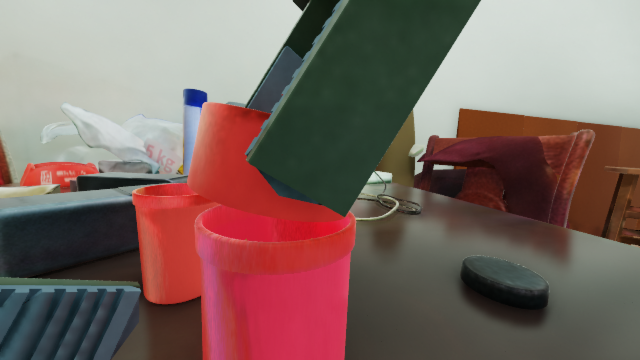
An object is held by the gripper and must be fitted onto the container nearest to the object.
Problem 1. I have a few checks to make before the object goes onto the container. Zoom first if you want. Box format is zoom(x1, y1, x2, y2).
zoom(70, 20, 410, 360)
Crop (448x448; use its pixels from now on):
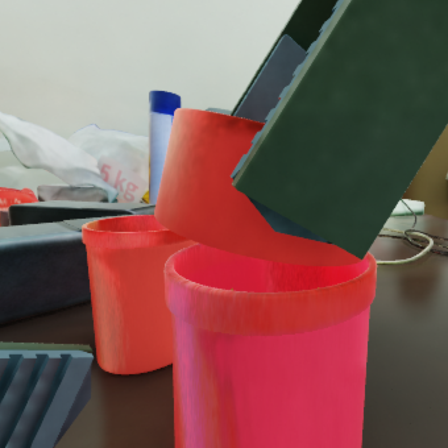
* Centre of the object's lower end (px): [269, 228]
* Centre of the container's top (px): [277, 254]
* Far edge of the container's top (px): [276, 233]
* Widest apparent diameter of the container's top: 212 px
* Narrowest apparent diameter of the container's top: 62 px
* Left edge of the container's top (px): [169, 255]
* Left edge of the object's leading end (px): [161, 206]
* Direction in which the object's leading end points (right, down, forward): [-0.24, 0.96, 0.12]
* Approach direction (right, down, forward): [-0.04, 0.99, 0.13]
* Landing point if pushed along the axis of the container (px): [268, 248]
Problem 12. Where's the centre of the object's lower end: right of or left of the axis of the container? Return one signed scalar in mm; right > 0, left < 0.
-2.1
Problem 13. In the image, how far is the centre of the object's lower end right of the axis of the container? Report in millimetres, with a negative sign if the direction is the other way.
-2.1
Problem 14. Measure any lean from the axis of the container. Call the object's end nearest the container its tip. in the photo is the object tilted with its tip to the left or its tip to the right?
left
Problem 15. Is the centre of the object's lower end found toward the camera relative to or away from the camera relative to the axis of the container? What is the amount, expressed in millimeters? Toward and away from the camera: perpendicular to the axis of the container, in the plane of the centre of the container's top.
Away, 5.5 mm
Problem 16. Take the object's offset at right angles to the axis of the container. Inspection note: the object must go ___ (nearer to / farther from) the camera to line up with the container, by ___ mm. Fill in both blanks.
Nearer to, 5.5 mm
